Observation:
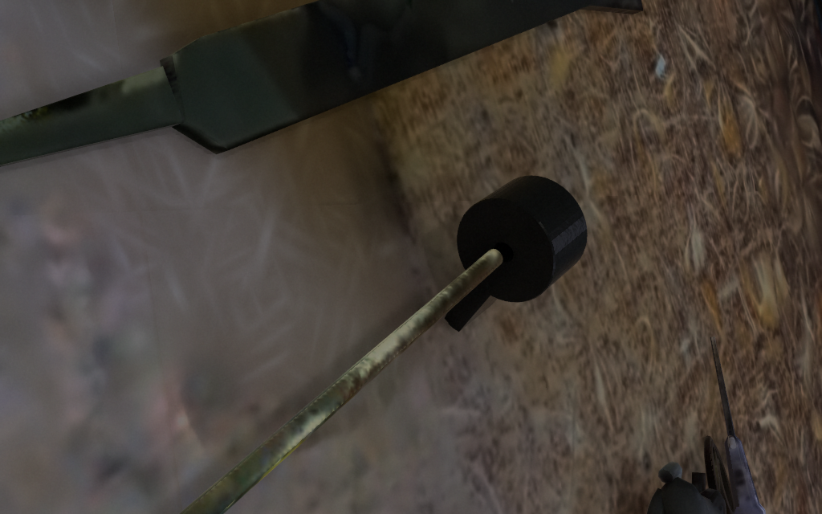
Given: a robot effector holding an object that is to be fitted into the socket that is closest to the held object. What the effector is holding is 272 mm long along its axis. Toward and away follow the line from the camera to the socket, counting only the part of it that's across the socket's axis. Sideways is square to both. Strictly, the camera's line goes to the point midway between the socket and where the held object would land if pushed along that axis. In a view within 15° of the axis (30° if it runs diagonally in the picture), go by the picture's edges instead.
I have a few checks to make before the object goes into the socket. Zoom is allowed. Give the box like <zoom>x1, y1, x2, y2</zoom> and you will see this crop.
<zoom>430, 210, 550, 330</zoom>
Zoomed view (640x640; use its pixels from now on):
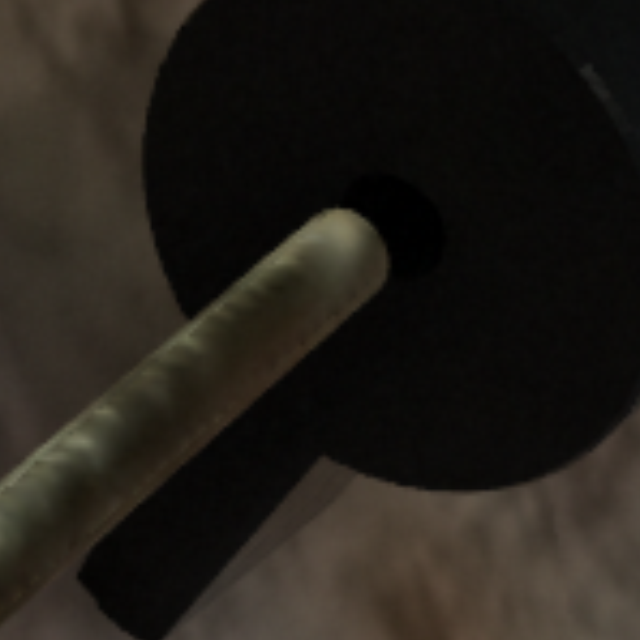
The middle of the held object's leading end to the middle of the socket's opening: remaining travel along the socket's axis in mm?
6.1 mm
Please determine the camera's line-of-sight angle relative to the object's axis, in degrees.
42 degrees
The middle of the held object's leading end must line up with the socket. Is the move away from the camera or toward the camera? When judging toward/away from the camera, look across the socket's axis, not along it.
Away
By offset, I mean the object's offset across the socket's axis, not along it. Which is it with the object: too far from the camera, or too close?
Too close to the camera, 1.6 mm.
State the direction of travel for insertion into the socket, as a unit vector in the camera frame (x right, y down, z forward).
[0.57, -0.37, 0.74]
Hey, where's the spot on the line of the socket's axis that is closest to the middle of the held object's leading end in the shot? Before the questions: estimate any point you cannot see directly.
(329,272)
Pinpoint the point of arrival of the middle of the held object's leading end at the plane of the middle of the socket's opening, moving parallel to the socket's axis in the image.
(410,206)
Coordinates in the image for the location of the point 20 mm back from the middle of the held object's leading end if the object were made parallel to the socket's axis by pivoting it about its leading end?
(124,419)
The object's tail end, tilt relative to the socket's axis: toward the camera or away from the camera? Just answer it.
Away
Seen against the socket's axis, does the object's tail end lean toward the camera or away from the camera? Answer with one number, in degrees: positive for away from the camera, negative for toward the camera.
4
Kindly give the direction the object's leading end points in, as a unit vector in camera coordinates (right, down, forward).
[0.60, -0.40, 0.69]
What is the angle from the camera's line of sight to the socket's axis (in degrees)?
38 degrees
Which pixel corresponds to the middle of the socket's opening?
(392,226)
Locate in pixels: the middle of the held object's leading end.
(348,252)
